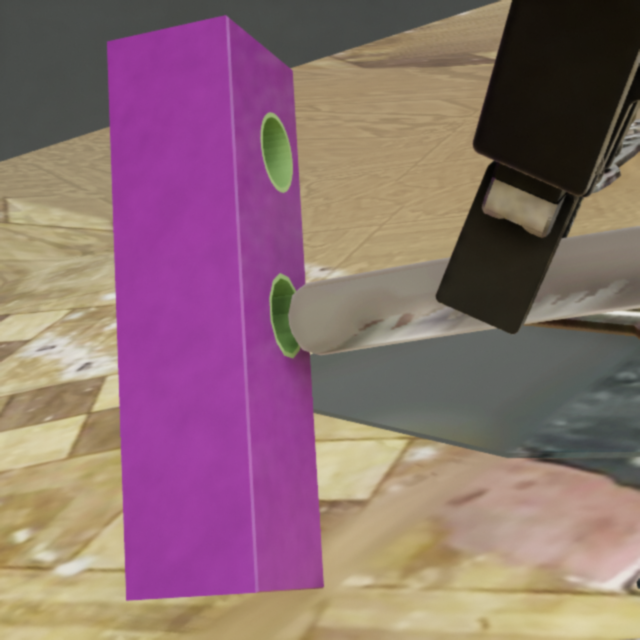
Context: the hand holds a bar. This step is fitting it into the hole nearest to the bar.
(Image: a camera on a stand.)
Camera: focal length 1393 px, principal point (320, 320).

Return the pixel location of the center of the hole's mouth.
(286, 315)
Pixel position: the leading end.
(294, 322)
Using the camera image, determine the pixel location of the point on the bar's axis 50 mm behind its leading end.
(468, 294)
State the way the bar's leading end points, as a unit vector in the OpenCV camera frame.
[-0.90, 0.14, 0.41]
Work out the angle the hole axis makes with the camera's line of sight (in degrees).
68°
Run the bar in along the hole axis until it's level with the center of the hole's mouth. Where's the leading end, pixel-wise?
(283, 323)
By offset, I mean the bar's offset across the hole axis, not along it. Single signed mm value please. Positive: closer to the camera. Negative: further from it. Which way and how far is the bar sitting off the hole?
3.2
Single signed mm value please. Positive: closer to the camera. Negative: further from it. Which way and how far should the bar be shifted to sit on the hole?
-3.2
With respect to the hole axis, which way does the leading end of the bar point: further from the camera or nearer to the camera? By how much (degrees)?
Further, 4°
